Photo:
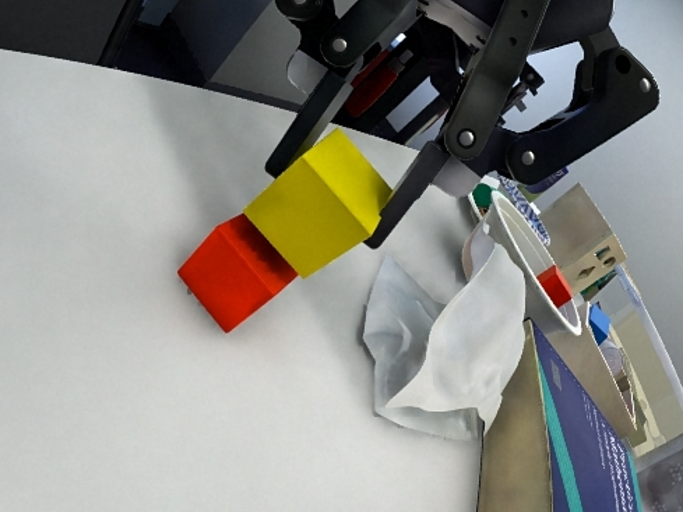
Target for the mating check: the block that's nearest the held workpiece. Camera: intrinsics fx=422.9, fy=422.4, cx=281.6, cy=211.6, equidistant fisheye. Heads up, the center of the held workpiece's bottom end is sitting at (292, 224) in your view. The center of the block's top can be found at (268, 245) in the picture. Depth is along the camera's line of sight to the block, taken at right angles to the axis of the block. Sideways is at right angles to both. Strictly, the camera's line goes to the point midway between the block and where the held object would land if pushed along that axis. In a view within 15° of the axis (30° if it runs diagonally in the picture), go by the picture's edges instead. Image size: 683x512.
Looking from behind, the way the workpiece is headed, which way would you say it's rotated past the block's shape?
Counterclockwise.
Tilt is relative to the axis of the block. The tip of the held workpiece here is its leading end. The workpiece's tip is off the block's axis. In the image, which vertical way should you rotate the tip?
Down
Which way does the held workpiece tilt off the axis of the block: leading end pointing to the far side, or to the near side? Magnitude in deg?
5 degrees to the far side
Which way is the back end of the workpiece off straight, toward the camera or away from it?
Toward the camera, by 5°.
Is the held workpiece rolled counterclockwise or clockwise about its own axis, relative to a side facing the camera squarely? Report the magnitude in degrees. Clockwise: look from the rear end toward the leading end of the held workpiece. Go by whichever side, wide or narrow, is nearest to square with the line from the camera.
6 degrees counterclockwise
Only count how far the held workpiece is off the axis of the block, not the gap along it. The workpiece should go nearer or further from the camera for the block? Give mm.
Nearer, 4 mm.
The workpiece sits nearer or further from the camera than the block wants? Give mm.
Further, 4 mm.
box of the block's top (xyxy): [216, 201, 313, 296]
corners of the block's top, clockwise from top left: (216, 224), (263, 201), (313, 262), (275, 296)
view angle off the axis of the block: 53 degrees
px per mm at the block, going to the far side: 1.7
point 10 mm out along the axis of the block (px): (286, 229)
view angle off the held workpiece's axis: 52 degrees
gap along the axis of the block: 11 mm
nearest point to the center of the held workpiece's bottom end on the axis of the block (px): (287, 228)
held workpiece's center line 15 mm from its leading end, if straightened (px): (321, 198)
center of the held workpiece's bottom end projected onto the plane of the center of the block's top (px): (273, 241)
